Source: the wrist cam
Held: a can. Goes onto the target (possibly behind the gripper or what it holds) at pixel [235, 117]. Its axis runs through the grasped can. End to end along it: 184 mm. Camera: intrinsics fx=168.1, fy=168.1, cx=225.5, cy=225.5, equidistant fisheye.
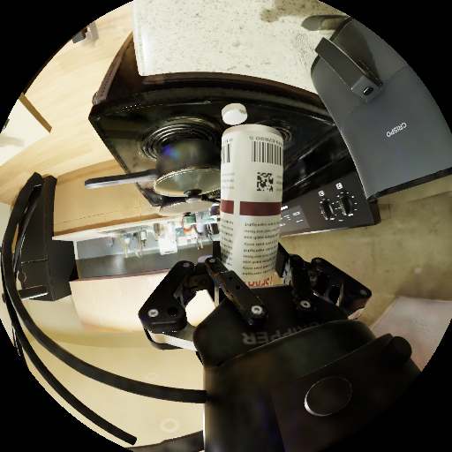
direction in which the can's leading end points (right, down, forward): [0.02, -0.97, -0.23]
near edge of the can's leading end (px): (248, 123)
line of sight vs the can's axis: 71.6°
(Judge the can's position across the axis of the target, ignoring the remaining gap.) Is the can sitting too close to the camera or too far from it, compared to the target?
Too close
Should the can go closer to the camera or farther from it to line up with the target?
Farther
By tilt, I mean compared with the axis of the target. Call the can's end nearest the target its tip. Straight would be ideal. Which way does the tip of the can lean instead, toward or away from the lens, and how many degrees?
Toward the lens, 15.2°
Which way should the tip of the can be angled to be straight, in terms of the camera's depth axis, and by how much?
Away from the camera, 15.2°
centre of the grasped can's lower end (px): (252, 133)
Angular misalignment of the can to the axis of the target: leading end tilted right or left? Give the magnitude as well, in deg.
14.3° right
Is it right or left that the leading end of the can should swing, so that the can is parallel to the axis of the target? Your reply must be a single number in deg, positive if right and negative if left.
-14.3
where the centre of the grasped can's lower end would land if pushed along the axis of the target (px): (243, 106)
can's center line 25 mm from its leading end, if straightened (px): (259, 157)
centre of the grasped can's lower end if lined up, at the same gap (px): (242, 143)
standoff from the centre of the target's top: 35 mm
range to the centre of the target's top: 18.6 cm
